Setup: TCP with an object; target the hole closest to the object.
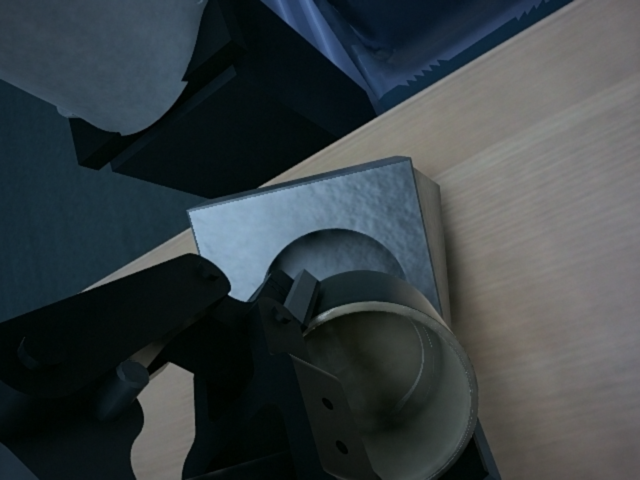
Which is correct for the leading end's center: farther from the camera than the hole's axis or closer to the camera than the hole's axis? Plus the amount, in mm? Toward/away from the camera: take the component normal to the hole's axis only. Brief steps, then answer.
Leading end at x=361, y=349, hole at x=335, y=302
Gap along the axis ≈ 30.3 mm
Pushed straight in, it lands at x=356, y=320
Its miss has a component of 20.4 px farther from the camera
Scale that way ≈ 2.46 px/mm
Offset = 20.4 / 2.46 = 8.3 mm
Answer: 8.3 mm farther
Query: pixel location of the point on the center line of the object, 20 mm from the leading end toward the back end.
x=366, y=374
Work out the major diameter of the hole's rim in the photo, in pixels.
149
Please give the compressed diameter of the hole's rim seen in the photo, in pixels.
143
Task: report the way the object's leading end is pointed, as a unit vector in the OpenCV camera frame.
[0.01, -0.17, 0.98]
